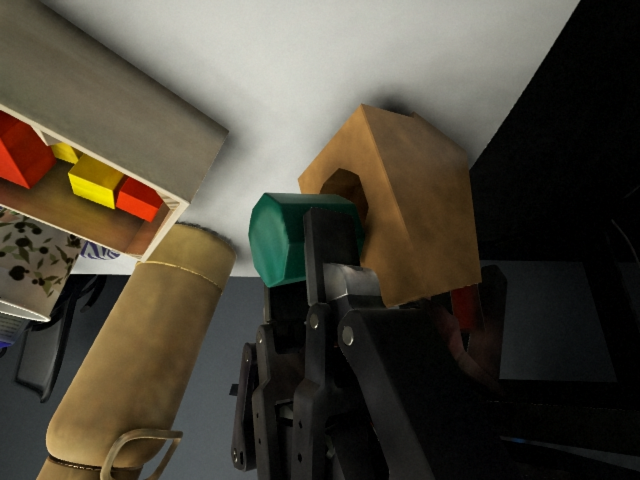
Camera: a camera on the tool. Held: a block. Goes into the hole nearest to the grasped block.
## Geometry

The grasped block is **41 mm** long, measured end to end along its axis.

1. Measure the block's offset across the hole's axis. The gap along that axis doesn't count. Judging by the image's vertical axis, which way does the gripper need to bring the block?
Up
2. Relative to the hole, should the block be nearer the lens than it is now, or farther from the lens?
Farther
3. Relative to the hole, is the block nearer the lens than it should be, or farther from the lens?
Nearer
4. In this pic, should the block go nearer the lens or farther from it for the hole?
Farther
